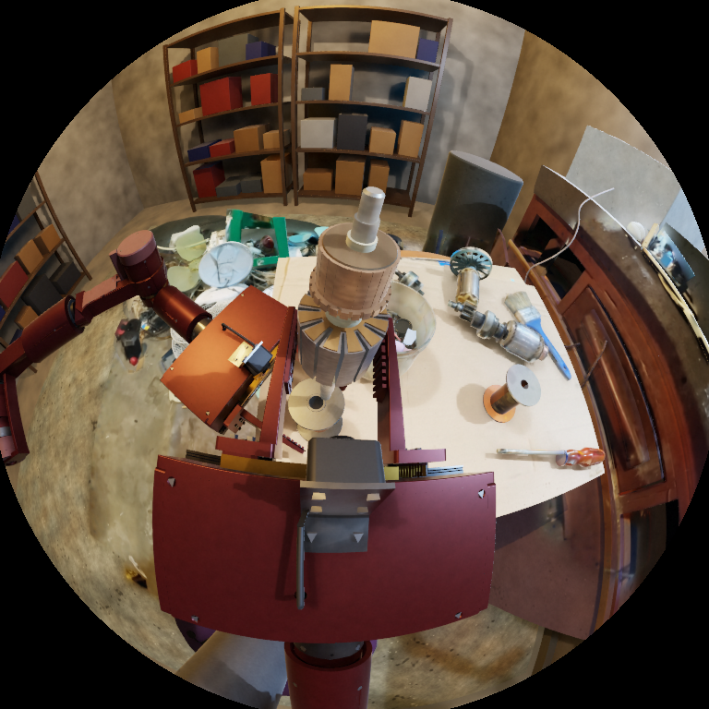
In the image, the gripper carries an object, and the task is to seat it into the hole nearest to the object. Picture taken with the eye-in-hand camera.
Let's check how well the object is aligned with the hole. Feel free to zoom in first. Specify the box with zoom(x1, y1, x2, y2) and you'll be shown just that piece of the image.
zoom(270, 340, 370, 440)
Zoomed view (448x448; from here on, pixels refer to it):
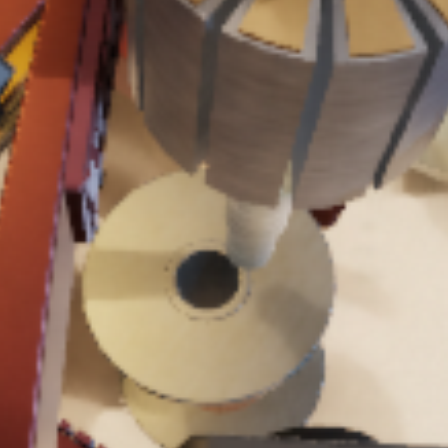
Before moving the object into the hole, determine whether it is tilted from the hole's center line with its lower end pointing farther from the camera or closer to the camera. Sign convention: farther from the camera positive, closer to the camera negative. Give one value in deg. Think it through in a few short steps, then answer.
If it were straight, the object would be seen about 23° from end-on
It's seen about 20° from end-on
Its top leans 23 - 20 = 3° closer to the camera, so its lower end points farther from the camera
Answer: 3
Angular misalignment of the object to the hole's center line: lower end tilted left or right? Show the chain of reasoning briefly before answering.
Lower end at [248, 248]
50 mm back along its center line: [270, 146]
If it were straight, that would be at [241, 129]
The difference has a component of 27.5 px right
At about 6.07 px/mm, that's 27.5 / 6.07 = 4.5 mm
Its top leans asin(4.5 / 50) = 5° that way, so its lower end points left
Answer: left
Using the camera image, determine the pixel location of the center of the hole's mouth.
[207, 279]
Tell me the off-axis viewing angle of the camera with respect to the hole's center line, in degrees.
22 degrees
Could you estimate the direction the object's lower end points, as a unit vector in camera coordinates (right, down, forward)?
[-0.18, 0.48, 0.86]
